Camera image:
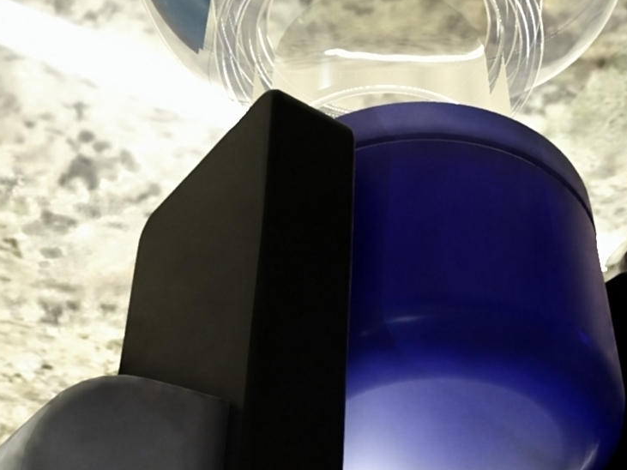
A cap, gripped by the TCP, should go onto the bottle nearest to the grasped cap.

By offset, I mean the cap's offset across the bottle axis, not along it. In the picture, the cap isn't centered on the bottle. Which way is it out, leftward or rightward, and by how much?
Rightward, 2.6 mm
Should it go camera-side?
No.
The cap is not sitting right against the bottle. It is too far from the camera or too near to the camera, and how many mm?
Too near to the camera, by 2.1 mm.
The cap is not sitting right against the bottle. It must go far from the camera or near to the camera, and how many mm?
Far from the camera, by 2.1 mm.
